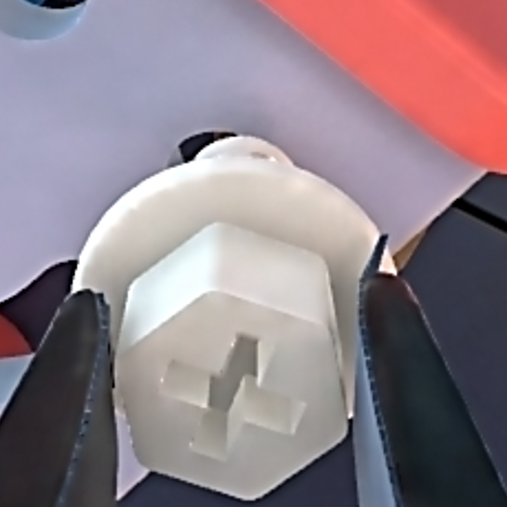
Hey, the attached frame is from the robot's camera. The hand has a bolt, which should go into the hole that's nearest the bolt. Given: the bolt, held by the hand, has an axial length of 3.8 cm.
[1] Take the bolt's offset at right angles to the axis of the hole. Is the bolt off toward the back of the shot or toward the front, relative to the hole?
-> Toward the front
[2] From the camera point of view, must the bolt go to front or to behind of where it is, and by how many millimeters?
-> To behind, 4.6 mm
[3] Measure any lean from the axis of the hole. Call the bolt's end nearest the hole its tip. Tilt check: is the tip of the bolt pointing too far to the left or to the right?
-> left
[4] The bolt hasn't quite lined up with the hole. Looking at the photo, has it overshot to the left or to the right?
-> It has overshot to the right.
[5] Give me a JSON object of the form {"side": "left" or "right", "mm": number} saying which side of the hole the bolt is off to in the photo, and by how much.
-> {"side": "right", "mm": 2.0}
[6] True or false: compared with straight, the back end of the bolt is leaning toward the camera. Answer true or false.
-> true
